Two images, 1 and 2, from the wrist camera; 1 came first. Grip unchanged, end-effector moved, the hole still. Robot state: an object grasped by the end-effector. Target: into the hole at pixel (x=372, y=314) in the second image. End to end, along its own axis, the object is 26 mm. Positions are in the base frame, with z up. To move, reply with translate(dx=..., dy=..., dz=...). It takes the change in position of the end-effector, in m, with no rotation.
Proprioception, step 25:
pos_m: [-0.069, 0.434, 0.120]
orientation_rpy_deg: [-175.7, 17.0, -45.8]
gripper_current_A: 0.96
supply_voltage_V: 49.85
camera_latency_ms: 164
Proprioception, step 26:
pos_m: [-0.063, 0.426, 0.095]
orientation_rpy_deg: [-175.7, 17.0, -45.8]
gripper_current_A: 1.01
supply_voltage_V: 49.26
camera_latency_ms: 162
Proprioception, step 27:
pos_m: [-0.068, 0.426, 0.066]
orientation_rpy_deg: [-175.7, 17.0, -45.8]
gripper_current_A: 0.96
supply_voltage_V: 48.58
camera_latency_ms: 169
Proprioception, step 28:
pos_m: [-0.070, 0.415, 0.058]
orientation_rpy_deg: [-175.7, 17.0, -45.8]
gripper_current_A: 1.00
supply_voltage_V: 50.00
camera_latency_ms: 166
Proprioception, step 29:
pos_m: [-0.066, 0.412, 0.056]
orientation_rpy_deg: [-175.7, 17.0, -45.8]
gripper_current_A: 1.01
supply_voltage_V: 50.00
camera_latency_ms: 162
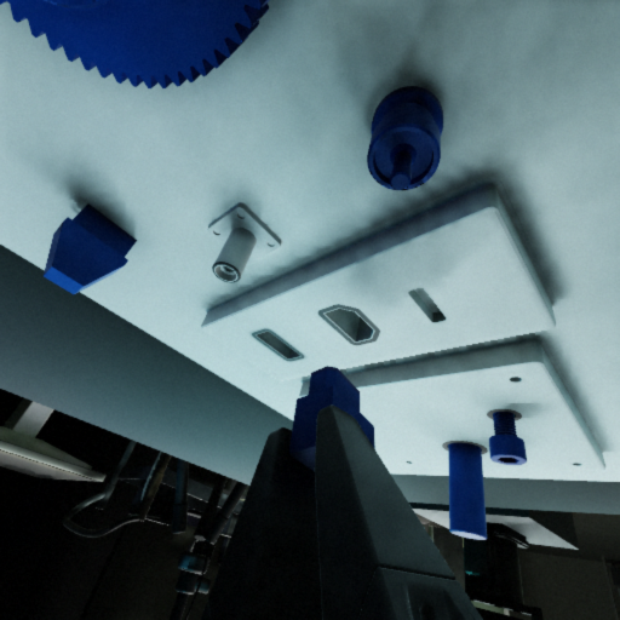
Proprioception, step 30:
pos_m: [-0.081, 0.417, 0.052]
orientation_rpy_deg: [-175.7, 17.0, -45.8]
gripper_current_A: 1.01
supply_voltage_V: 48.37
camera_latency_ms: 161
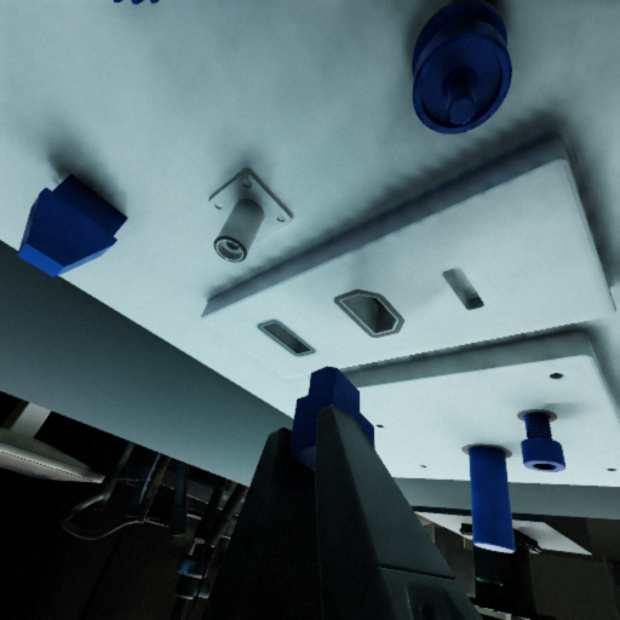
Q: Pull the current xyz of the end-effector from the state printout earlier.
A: [-0.081, 0.417, 0.052]
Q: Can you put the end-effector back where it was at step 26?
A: translate(dx=0.018, dy=0.009, dz=0.043)
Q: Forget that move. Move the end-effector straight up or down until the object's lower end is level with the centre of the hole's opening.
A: translate(dx=0.000, dy=0.000, dz=-0.019)
